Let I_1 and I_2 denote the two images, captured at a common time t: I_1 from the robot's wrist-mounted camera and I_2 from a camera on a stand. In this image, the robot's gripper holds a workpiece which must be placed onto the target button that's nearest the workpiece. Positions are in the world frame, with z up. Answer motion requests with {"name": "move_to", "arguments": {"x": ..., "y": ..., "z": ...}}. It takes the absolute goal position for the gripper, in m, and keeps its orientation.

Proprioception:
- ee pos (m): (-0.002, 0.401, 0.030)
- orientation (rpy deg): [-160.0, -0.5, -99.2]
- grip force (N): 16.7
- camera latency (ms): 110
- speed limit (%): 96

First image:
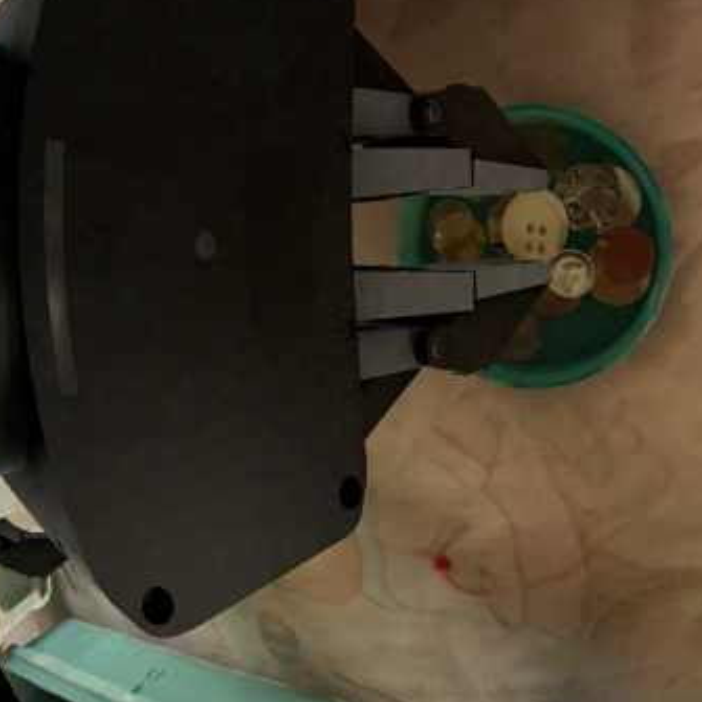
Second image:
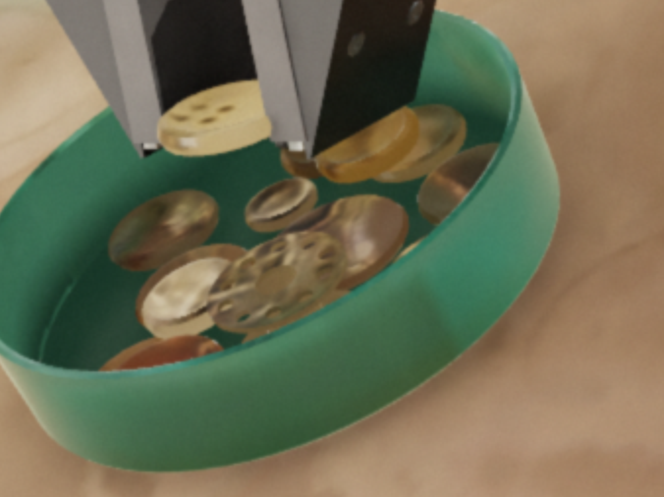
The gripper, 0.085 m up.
{"name": "move_to", "arguments": {"x": -0.002, "y": 0.401, "z": 0.115}}
